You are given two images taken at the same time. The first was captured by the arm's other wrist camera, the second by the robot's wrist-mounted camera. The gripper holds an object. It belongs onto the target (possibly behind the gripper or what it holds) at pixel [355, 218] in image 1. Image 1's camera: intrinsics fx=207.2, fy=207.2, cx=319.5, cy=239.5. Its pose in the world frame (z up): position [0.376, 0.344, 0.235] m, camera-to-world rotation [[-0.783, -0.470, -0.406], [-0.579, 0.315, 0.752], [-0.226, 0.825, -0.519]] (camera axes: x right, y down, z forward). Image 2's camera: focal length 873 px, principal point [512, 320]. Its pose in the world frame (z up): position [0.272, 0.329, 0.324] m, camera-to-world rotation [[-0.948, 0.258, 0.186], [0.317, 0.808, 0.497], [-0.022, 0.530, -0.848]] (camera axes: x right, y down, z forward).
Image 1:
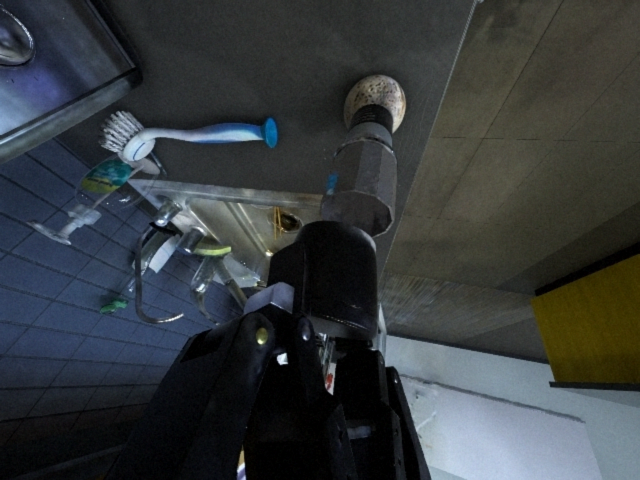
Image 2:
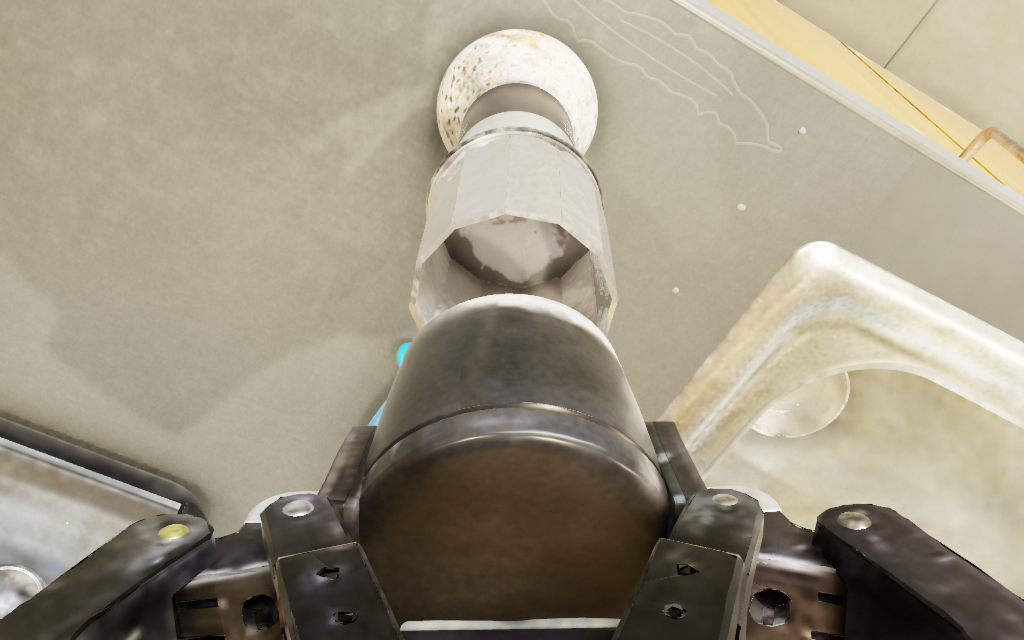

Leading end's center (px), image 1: [335, 243]
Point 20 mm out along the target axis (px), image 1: [350, 243]
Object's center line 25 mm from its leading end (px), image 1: [327, 279]
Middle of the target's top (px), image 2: [512, 303]
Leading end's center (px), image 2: [510, 386]
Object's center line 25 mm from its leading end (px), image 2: [510, 461]
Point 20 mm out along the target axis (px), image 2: [510, 350]
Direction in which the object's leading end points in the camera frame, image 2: [0.00, -0.54, 0.84]
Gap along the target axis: 18.2 mm
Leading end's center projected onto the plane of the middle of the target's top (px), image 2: [512, 342]
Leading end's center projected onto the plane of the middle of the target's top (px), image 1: [340, 221]
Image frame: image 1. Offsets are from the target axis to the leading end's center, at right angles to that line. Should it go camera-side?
Yes.
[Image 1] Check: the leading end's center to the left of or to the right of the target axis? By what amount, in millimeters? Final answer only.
Left, 9.0 mm
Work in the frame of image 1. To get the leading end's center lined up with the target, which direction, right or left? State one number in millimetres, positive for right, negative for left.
9.0
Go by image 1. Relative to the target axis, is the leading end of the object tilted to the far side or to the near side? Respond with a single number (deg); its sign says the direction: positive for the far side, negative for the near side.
-1
